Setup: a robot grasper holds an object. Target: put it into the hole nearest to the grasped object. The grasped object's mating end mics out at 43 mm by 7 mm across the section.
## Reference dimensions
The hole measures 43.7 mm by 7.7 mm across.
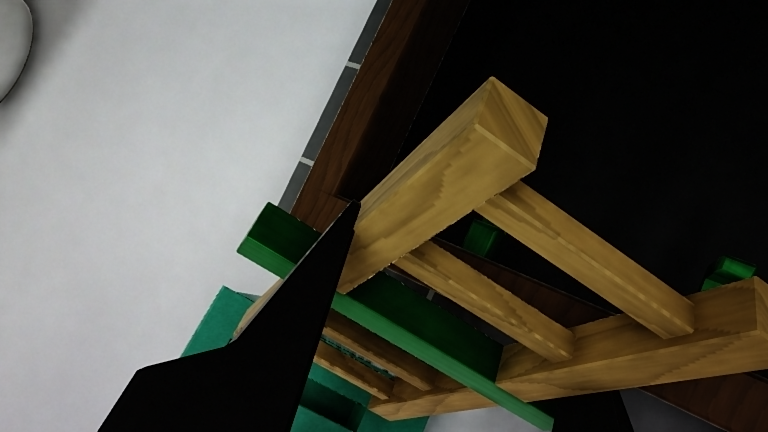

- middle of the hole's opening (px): (294, 386)
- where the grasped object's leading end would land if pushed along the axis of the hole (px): (298, 360)
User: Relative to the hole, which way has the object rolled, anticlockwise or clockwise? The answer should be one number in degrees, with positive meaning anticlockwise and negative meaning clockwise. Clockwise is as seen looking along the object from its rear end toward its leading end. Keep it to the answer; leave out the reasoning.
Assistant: -1.2
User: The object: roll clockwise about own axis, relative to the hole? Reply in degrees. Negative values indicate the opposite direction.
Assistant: 1.2
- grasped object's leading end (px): (320, 366)
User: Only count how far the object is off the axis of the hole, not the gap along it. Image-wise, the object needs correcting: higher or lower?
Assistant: Lower
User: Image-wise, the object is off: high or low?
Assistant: High
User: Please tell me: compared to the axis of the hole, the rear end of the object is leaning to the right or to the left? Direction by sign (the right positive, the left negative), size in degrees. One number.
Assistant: 7.3
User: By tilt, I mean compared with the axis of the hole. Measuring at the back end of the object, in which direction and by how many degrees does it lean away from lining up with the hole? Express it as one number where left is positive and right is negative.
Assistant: -7.3°
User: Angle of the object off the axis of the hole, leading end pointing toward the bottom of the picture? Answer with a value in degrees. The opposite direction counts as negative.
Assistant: 11.6
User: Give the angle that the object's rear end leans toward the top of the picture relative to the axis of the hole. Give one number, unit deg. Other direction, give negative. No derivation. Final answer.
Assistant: 11.6
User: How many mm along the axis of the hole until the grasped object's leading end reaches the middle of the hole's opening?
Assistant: Hard to tell from nearly end-on: probably 14 to 30 mm. A side view would settle it.
